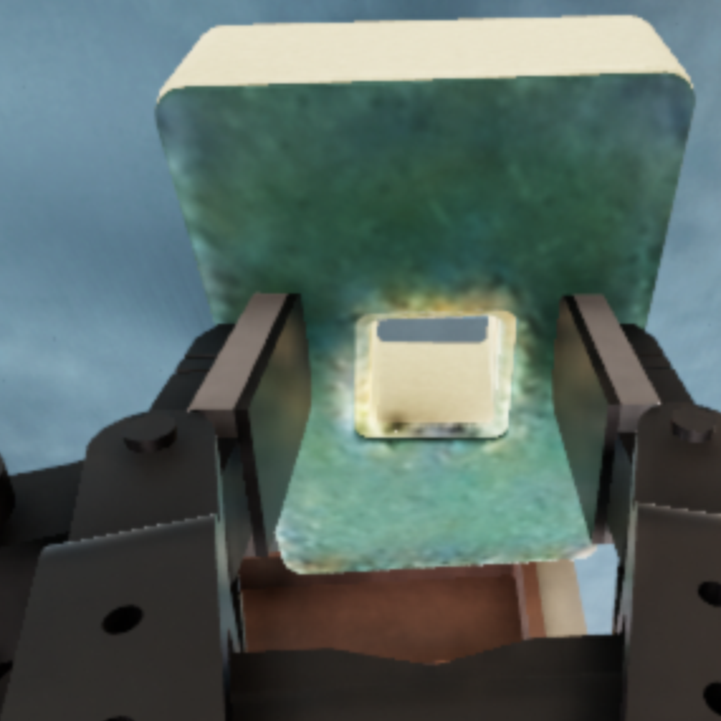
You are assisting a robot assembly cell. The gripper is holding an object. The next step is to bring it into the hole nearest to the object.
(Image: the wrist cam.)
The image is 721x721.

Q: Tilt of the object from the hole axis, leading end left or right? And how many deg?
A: right, 1°
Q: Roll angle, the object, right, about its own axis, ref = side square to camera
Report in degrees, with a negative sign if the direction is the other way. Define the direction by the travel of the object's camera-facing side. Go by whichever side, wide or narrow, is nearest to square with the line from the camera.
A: -1
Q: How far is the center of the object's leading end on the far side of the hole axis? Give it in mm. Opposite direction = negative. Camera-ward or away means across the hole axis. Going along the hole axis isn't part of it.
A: 10.1
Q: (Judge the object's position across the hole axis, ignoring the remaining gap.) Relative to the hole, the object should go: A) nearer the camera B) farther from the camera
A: A
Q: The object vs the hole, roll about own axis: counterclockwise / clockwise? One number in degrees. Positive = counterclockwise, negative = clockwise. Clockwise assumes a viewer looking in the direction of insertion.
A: -1
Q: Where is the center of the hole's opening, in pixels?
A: (374, 605)
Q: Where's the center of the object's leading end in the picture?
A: (442, 520)
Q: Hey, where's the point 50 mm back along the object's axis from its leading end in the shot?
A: (438, 359)
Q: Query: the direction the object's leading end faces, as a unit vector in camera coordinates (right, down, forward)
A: [-0.05, 0.78, 0.63]
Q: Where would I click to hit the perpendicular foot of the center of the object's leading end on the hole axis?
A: (370, 562)
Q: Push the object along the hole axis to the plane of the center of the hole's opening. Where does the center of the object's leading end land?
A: (442, 562)
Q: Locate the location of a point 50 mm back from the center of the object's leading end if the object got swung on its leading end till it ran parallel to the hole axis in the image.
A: (443, 358)
